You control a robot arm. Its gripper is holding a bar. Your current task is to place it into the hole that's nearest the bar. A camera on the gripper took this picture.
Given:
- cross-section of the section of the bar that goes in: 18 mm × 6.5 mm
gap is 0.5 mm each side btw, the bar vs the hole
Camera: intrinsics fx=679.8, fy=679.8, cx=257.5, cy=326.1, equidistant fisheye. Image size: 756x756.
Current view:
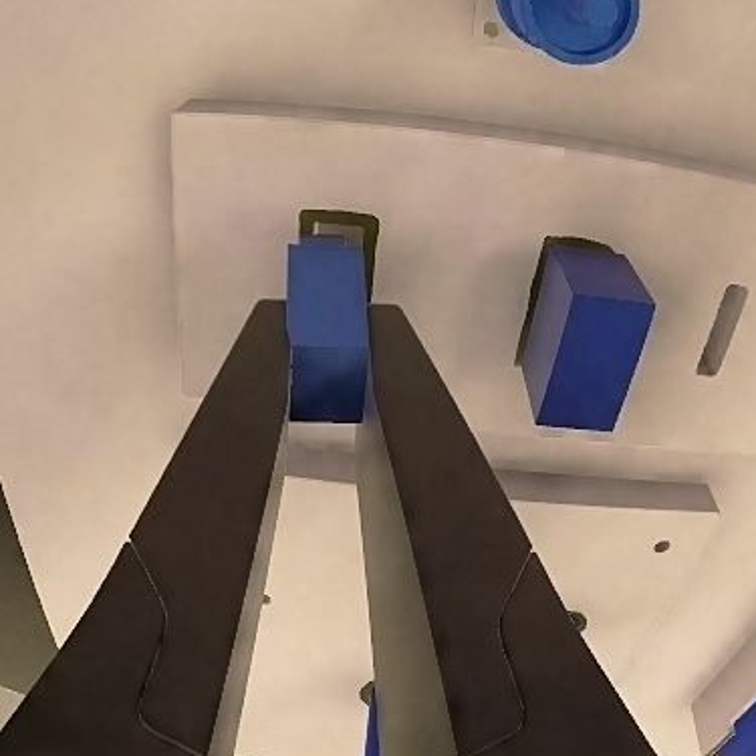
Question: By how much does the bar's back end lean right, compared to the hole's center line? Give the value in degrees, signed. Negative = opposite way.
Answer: 6

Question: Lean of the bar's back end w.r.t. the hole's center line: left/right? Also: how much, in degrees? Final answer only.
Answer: 6° right

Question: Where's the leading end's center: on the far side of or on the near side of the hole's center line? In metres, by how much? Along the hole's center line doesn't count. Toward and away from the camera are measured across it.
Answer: 0.0002 m to the near side

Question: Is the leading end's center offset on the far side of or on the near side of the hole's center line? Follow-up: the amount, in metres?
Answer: 0.0002 m to the near side

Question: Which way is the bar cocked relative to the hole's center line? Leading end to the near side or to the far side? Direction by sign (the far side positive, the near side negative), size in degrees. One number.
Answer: 7

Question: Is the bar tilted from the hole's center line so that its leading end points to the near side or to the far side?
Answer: far side

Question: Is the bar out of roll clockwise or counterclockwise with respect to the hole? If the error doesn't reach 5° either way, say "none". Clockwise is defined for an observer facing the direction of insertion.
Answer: none

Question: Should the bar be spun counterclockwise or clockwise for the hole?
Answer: Clockwise

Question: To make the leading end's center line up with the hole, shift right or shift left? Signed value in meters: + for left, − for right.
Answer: -0.0018

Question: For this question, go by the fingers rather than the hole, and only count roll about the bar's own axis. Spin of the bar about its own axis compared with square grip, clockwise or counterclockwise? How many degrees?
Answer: 2° counterclockwise

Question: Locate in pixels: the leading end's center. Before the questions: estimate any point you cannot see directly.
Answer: [320, 293]

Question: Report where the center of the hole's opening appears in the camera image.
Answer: [334, 283]

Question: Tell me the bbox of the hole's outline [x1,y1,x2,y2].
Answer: [306, 221, 365, 341]

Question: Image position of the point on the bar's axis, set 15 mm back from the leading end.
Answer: [323, 339]

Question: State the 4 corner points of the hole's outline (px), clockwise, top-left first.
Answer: [313, 221], [365, 226], [353, 341], [306, 336]

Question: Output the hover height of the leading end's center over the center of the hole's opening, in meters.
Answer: 0.0043

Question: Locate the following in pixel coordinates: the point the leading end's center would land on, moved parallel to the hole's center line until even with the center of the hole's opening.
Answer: [323, 280]

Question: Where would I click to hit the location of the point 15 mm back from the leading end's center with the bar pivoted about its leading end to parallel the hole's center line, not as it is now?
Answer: [308, 349]
